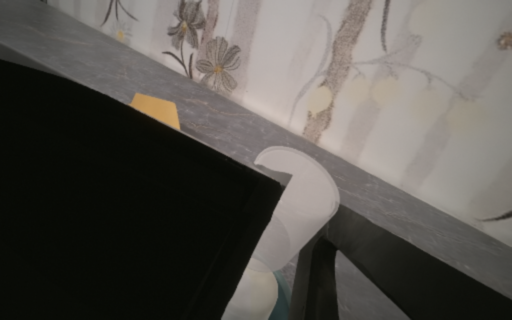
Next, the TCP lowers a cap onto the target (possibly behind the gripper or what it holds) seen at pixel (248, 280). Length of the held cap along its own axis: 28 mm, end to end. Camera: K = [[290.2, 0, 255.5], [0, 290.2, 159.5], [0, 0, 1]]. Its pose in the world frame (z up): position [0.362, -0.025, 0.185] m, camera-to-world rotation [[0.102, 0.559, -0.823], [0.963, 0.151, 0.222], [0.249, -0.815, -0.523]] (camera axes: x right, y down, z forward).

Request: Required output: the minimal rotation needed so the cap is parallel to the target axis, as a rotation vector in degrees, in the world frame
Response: [9, -8, 0]

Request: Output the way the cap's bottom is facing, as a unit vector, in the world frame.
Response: [-0.14, -0.16, -0.98]

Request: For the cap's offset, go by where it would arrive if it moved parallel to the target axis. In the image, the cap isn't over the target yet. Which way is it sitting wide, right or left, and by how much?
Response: Left, 2.7 mm

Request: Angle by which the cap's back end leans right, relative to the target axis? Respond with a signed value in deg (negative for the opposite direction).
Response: +12

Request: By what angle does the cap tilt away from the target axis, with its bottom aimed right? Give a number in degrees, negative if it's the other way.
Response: -12

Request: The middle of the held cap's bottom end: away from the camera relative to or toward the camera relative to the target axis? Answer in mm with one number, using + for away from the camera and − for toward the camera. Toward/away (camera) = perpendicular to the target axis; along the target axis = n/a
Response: +4.0

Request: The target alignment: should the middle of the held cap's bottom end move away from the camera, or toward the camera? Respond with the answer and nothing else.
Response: toward

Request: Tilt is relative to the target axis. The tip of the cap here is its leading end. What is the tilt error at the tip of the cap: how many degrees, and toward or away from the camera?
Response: 4° away from the camera

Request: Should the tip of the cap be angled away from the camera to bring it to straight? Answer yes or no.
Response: no

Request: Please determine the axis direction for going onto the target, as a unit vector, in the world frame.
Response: [0.00, 0.00, -1.00]
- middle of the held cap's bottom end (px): [257, 234]
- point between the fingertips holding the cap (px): [274, 200]
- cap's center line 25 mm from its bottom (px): [295, 184]
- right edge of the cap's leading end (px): [291, 254]
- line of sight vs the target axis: 37 degrees
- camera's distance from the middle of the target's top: 10.7 cm
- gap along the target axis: 17.7 mm
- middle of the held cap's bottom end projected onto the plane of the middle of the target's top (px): [244, 268]
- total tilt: 12 degrees
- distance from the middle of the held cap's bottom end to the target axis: 4.8 mm
